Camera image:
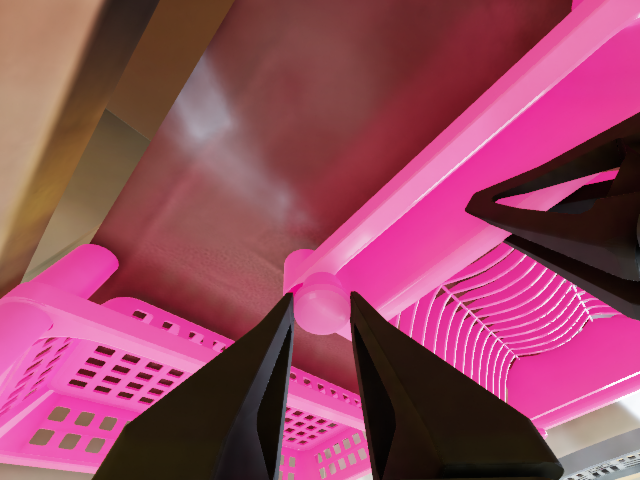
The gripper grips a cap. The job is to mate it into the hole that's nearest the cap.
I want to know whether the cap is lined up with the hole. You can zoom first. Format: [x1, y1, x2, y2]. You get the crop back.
[260, 230, 390, 360]
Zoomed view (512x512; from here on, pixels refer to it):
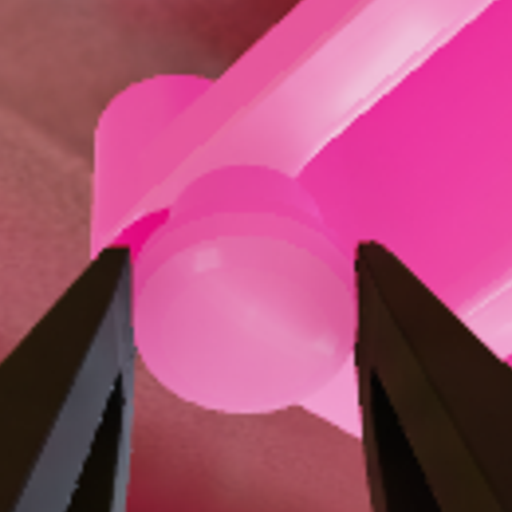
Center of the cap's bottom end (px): (244,232)
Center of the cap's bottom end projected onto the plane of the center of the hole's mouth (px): (240,205)
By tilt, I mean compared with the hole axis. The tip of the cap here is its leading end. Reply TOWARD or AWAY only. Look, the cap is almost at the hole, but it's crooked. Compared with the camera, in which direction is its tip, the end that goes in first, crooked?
AWAY
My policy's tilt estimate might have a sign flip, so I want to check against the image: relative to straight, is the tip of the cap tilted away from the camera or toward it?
The tip is tilted away from the camera.
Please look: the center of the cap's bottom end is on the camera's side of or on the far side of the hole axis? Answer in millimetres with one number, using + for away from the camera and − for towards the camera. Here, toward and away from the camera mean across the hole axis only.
-10.3
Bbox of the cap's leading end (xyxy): [166, 164, 323, 295]
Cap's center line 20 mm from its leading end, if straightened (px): (263,345)
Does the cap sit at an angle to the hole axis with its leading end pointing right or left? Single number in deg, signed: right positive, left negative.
6
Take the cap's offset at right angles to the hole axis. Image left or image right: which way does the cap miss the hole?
Image right
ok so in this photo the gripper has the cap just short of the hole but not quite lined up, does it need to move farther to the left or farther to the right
farther to the left
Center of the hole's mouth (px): (184,265)
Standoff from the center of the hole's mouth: 5.6 mm
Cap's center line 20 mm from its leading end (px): (244,328)
